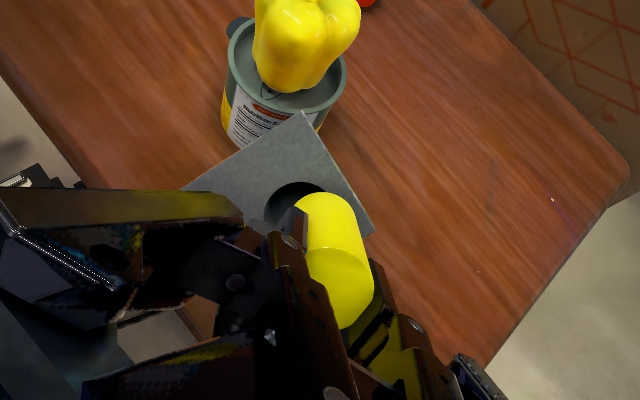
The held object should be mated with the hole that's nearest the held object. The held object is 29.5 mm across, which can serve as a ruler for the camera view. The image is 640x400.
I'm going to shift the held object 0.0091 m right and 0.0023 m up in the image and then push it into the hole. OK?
No. That move goes the wrong way. Swing the held object's back end 5.0° up in the image, pivoting on its leading end. Shift the held object 0.0091 m left and 0.0023 m up in the image. Then guide it straight in.
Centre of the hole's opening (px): [300, 217]
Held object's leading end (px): [321, 224]
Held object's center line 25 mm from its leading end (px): [323, 248]
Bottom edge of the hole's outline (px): [300, 253]
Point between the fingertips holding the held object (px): [321, 257]
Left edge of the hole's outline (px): [263, 218]
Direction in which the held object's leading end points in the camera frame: [-0.02, -0.30, 0.95]
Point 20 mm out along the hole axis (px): [299, 230]
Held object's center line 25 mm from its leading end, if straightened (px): [323, 242]
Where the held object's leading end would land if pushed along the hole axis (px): [321, 222]
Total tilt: 5.0°
